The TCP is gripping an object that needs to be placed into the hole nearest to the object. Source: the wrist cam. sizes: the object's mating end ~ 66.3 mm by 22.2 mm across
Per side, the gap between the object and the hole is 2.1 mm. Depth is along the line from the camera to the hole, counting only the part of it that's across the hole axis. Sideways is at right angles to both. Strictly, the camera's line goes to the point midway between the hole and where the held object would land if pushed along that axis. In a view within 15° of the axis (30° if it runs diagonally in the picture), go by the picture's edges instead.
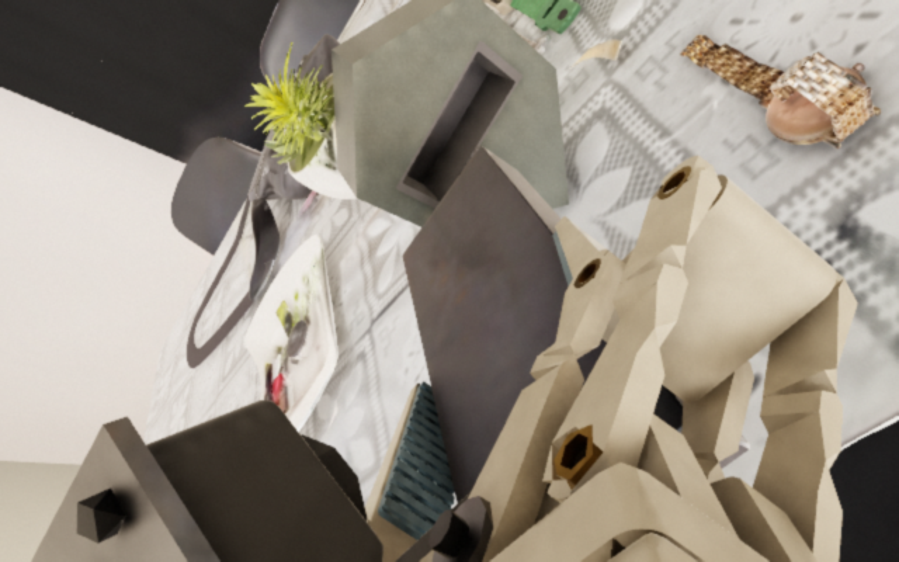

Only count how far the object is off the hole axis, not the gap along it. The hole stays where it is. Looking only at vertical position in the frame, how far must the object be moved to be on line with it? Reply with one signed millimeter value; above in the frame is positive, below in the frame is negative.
+30 mm

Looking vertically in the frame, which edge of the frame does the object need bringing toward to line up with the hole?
The top edge

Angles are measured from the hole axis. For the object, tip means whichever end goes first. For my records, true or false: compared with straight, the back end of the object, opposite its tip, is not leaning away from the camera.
True

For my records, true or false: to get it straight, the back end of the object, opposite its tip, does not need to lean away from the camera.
False

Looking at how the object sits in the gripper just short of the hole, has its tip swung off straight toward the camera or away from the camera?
Its tip has swung 8.6° away from the camera.

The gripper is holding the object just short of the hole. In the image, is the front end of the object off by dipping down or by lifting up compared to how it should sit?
up
